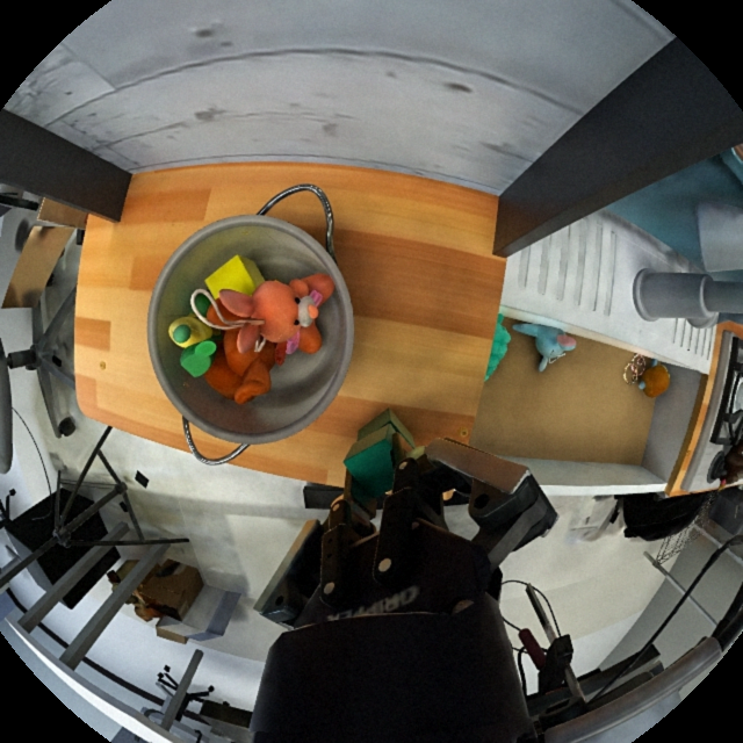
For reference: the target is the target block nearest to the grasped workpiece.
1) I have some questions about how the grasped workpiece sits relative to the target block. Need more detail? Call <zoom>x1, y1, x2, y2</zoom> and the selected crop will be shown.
<zoom>310, 390, 450, 530</zoom>
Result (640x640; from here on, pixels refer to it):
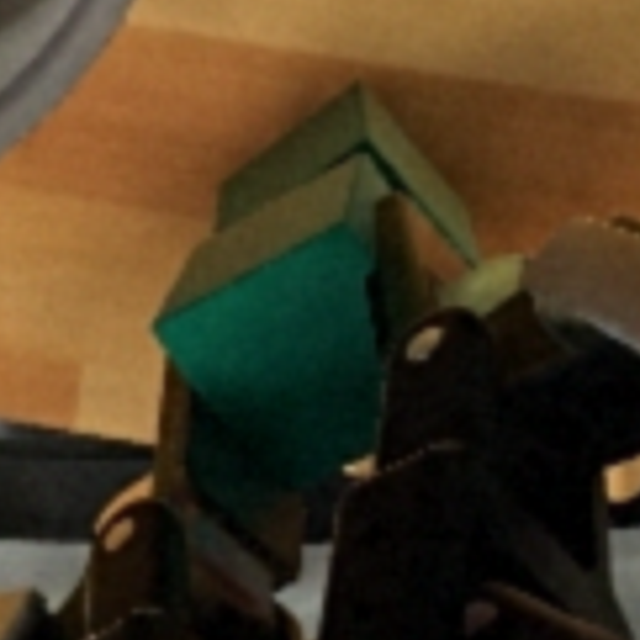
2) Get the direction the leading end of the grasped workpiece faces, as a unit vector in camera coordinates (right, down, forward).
[0.14, -0.14, 0.98]
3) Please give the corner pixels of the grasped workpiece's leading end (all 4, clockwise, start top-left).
(193, 245), (365, 148), (473, 314), (302, 403)
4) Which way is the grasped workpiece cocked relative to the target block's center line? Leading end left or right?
right
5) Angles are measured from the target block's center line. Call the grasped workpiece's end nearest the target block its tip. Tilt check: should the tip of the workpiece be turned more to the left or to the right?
left
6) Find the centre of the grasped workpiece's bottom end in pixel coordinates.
(332, 281)
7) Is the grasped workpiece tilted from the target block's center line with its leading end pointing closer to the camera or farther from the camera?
farther
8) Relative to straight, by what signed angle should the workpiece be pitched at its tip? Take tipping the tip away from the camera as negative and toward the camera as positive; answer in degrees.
+3°
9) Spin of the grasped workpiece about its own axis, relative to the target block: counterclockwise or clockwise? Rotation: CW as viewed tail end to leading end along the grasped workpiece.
clockwise
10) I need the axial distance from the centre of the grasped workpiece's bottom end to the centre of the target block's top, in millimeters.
3.9 mm
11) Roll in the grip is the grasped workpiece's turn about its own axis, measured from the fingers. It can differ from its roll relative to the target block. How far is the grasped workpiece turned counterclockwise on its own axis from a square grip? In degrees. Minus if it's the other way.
-6
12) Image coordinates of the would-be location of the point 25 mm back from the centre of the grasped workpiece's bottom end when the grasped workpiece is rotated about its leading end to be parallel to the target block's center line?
(337, 363)
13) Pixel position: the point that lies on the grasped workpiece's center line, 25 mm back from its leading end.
(311, 355)
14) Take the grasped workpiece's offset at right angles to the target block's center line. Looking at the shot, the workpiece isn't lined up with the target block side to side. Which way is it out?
Left
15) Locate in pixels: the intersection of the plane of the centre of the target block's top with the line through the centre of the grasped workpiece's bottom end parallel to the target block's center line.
(332, 269)
